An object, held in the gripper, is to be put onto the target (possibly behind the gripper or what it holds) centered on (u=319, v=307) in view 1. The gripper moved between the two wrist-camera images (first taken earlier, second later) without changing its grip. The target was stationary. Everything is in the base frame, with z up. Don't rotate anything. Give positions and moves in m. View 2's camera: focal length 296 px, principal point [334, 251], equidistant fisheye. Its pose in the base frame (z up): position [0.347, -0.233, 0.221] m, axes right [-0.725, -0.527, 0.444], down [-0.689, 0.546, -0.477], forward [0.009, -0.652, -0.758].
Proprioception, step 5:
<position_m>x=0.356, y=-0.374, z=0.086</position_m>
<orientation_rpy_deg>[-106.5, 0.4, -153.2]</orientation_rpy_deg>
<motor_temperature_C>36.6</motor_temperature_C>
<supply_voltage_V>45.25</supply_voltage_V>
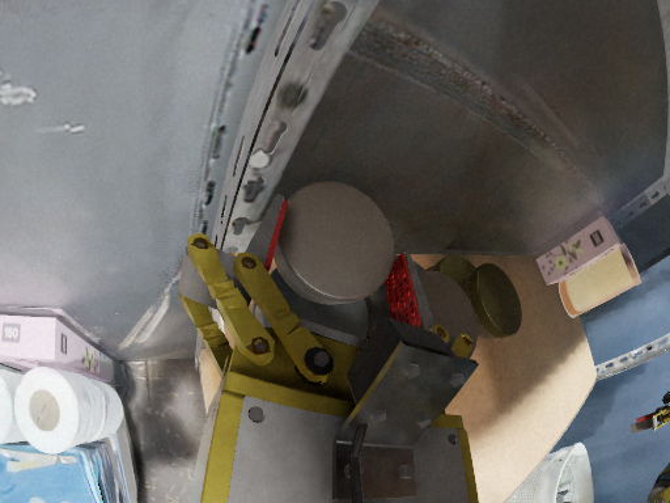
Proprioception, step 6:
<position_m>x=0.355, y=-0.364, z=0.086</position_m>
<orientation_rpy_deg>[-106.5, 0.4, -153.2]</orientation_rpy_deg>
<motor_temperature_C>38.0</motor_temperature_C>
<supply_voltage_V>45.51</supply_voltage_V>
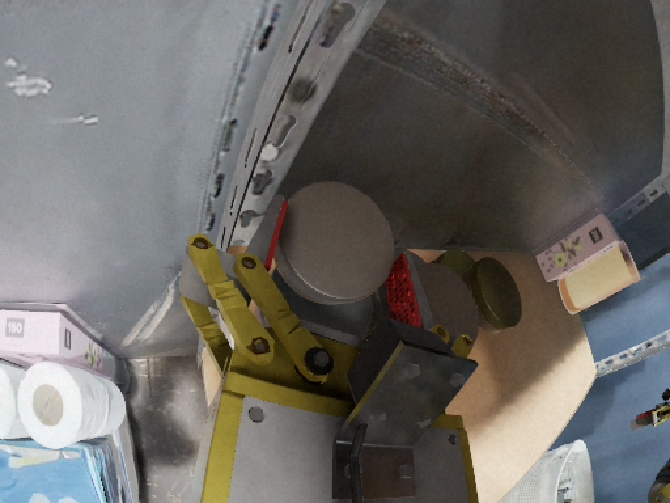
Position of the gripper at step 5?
x=0.356, y=-0.374, z=0.086
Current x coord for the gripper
0.355
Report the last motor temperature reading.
38.0 C
